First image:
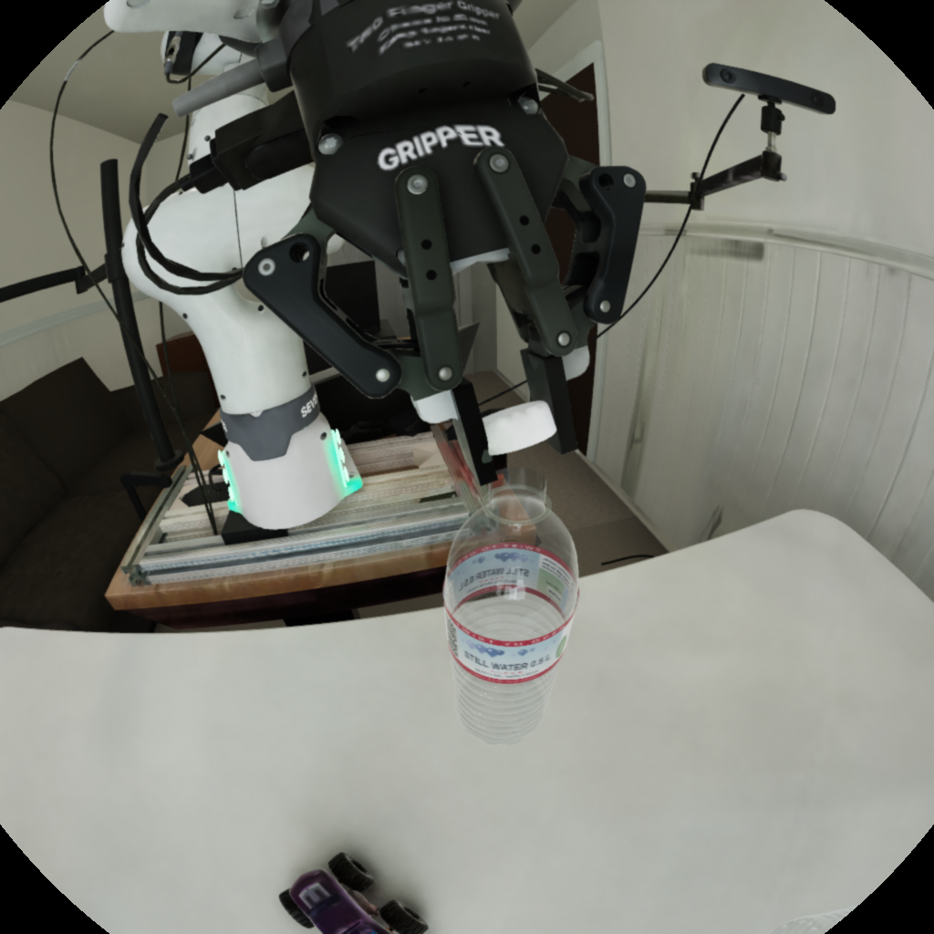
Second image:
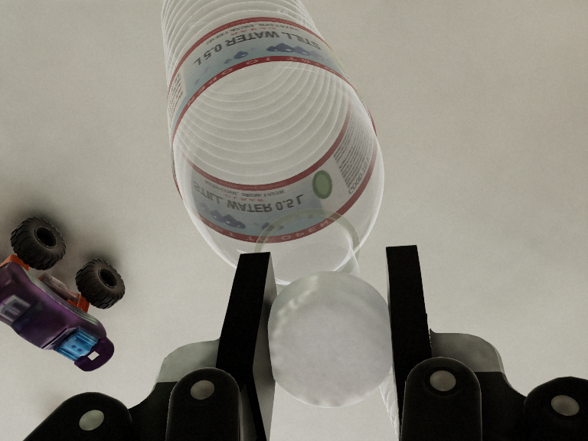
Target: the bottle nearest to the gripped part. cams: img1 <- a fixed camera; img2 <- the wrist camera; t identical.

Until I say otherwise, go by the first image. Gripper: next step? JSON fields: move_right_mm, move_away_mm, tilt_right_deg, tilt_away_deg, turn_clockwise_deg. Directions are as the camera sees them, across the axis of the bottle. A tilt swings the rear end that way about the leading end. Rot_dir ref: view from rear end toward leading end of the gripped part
{"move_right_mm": -0.3, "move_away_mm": 0.4, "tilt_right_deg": 19, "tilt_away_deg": -15, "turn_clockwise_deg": 0}
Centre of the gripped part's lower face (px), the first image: [519, 441]
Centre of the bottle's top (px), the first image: [517, 481]
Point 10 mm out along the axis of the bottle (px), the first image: [518, 458]
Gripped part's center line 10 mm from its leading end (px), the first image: [511, 415]
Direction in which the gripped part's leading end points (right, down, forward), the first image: [0.32, 0.93, 0.20]
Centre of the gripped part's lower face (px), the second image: [330, 329]
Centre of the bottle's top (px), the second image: [314, 279]
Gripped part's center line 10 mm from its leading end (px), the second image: [328, 349]
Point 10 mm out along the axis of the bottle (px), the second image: [323, 306]
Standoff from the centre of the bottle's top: 17.1 mm
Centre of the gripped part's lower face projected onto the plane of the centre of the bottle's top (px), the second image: [315, 281]
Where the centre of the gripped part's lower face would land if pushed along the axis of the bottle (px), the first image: [518, 481]

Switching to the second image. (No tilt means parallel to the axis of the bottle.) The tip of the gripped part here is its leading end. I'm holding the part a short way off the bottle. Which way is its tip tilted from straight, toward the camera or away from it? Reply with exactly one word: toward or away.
away

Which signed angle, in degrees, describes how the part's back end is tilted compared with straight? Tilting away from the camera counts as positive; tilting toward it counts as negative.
-22°
